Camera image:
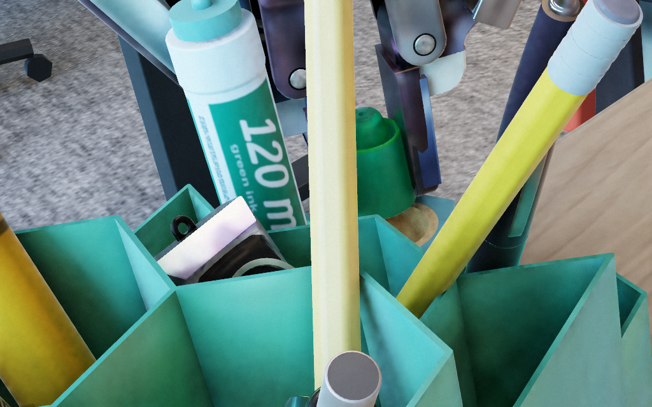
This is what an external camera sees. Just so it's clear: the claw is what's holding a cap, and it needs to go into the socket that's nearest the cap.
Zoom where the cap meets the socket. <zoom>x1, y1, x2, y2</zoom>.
<zoom>270, 50, 520, 300</zoom>
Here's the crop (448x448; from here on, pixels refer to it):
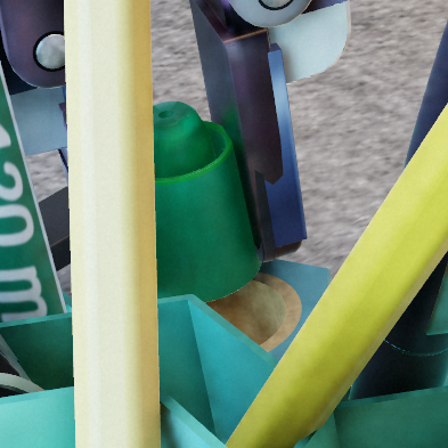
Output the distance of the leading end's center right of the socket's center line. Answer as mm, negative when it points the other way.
-0.6
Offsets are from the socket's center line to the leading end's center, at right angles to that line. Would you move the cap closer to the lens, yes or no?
Yes
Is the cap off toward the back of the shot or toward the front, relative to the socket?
Toward the back
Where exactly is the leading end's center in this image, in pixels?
(199, 268)
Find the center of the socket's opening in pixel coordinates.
(213, 318)
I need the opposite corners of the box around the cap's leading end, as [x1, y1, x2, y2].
[136, 233, 262, 305]
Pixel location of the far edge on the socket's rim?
(205, 280)
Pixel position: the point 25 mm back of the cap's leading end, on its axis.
(168, 124)
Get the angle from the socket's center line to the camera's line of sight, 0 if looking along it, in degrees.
57°
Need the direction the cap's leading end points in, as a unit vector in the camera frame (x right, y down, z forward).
[0.20, 0.82, 0.53]
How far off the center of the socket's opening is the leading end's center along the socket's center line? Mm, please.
3.0 mm
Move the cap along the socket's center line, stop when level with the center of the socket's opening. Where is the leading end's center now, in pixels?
(202, 285)
